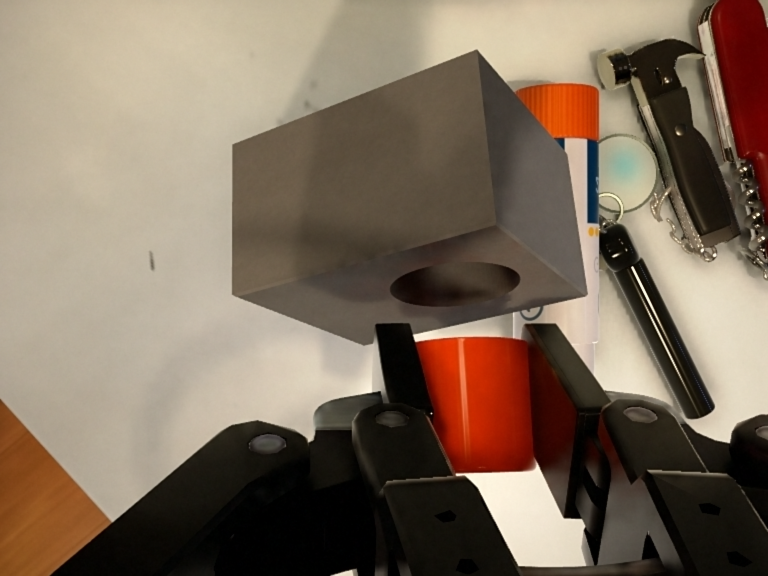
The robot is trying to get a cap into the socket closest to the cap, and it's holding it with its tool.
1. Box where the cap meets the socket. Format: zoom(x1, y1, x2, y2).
zoom(280, 60, 680, 460)
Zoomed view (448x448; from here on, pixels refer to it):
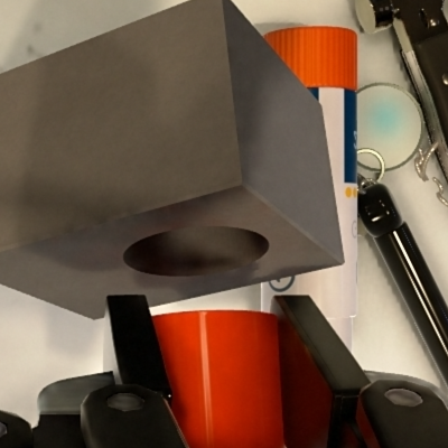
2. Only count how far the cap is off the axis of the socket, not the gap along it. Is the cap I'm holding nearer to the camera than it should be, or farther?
It's nearer than it should be.
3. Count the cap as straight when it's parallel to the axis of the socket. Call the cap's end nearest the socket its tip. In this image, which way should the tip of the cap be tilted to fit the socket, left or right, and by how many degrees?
Left, 3 degrees
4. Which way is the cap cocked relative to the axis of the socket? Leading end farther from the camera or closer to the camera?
closer
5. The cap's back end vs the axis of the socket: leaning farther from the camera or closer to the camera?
farther
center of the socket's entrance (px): (195, 253)
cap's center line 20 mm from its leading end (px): (210, 432)
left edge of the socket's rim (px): (123, 259)
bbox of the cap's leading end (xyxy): [130, 309, 280, 331]
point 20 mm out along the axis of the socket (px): (205, 354)
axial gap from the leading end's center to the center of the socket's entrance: 15 mm
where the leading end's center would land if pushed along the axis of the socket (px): (198, 245)
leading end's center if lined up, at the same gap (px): (202, 327)
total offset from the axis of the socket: 4 mm
